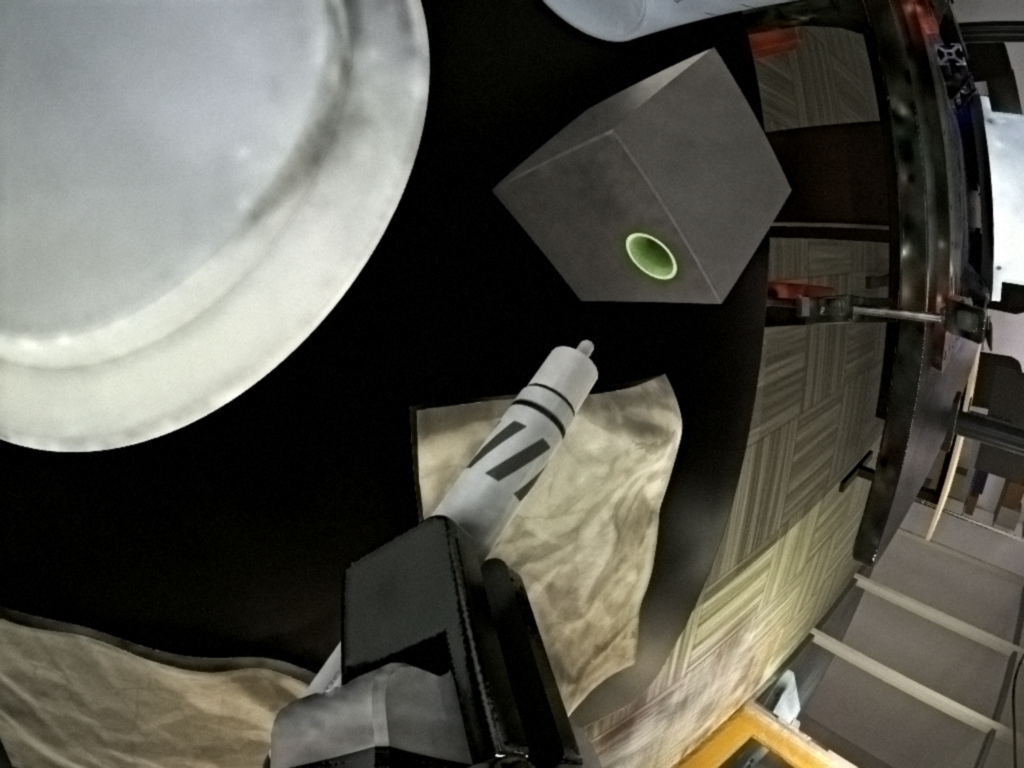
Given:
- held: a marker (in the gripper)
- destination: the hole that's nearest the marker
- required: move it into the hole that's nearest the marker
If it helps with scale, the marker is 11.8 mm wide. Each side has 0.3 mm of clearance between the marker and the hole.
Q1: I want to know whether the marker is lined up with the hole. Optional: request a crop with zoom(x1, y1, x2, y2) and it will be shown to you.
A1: zoom(400, 150, 790, 540)
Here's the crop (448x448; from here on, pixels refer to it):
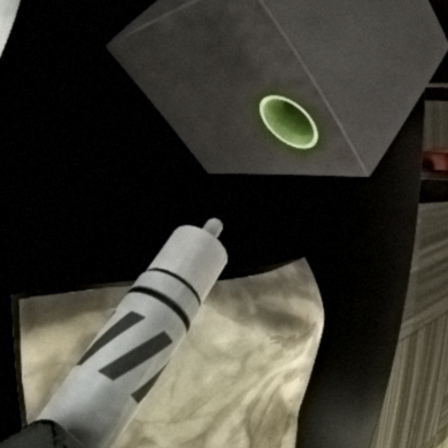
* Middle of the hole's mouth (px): [288, 122]
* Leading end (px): [217, 220]
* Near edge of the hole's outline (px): [299, 109]
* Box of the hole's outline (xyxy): [263, 99, 313, 145]
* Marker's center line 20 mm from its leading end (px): [165, 300]
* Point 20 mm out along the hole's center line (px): [234, 188]
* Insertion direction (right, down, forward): [0.64, -0.74, 0.20]
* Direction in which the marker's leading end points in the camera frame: [0.53, -0.71, 0.46]
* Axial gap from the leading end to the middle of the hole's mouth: 28 mm
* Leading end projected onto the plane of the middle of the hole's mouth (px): [295, 126]
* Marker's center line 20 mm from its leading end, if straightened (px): [150, 302]
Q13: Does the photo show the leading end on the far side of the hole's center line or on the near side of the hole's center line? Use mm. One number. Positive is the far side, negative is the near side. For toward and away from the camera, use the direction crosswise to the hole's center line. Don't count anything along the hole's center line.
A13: -1
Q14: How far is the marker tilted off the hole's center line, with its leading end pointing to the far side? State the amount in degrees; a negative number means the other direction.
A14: 16
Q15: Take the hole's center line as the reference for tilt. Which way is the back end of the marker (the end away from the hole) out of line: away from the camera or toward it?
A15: Toward it
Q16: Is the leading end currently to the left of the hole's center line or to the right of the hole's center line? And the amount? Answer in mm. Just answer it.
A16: Right, 2 mm
